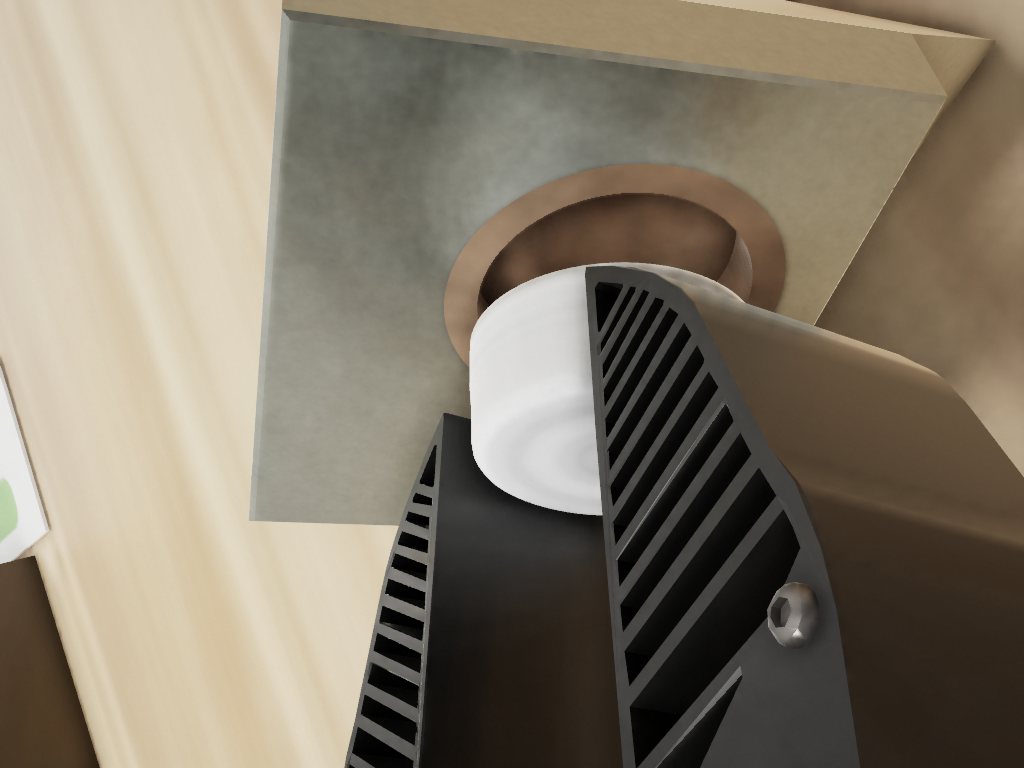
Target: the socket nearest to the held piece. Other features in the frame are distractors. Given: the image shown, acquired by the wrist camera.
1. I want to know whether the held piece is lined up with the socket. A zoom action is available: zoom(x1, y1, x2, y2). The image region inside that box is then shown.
zoom(430, 60, 940, 570)
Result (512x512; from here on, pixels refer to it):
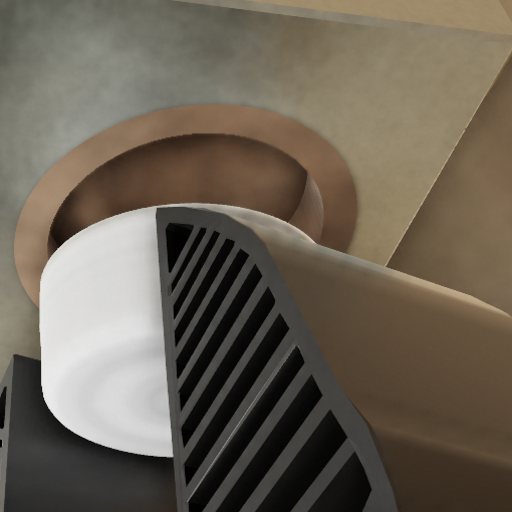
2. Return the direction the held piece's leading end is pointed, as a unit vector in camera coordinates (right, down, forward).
[0.01, -0.86, 0.52]
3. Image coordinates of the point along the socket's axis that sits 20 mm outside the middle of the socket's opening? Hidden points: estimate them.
(216, 378)
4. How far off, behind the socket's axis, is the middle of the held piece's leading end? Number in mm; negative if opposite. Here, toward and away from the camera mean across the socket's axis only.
-2
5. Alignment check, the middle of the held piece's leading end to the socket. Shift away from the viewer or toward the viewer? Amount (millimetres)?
2 mm away
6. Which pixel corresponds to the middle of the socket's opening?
(185, 241)
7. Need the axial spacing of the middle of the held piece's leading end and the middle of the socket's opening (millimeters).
9
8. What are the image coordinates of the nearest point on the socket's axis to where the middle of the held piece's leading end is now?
(199, 301)
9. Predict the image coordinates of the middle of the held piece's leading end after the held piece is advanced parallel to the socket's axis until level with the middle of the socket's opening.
(171, 229)
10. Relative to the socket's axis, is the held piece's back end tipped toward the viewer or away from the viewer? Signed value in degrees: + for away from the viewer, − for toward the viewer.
8
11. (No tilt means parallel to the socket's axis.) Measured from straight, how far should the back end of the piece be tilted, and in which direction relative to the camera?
8°, toward the camera
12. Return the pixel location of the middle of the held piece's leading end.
(184, 289)
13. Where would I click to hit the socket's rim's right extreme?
(323, 210)
